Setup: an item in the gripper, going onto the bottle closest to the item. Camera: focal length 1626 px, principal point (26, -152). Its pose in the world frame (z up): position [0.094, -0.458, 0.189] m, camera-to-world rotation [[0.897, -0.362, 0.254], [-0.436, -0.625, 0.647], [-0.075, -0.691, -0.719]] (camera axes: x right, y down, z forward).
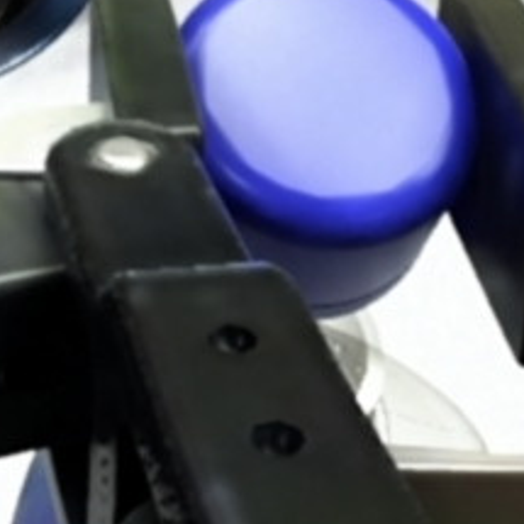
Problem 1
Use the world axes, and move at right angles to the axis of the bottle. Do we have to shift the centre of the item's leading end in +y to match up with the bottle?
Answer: no
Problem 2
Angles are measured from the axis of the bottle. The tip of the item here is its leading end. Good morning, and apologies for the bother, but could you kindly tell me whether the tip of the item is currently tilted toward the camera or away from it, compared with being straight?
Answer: Away
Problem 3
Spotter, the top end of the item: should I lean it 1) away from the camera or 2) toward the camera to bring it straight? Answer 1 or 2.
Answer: 1
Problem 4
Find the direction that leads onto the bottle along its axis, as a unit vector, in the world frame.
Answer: [0.00, 0.00, -1.00]
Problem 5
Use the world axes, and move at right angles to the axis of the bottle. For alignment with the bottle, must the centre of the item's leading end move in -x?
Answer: yes
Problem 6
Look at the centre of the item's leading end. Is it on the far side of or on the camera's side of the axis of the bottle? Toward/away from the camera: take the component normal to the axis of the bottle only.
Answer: far side
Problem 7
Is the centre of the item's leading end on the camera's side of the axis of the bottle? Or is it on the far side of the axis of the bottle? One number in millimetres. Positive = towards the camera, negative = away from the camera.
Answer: -3
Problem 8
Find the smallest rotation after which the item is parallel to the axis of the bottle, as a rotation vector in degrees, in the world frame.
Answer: [-9, -2, 0]
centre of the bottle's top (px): (274, 349)
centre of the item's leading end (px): (288, 183)
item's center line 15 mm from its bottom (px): (312, 117)
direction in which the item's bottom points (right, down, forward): [-0.03, 0.59, 0.81]
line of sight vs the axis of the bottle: 27°
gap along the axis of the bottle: 32 mm
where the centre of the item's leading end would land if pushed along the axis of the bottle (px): (277, 328)
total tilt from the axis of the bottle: 10°
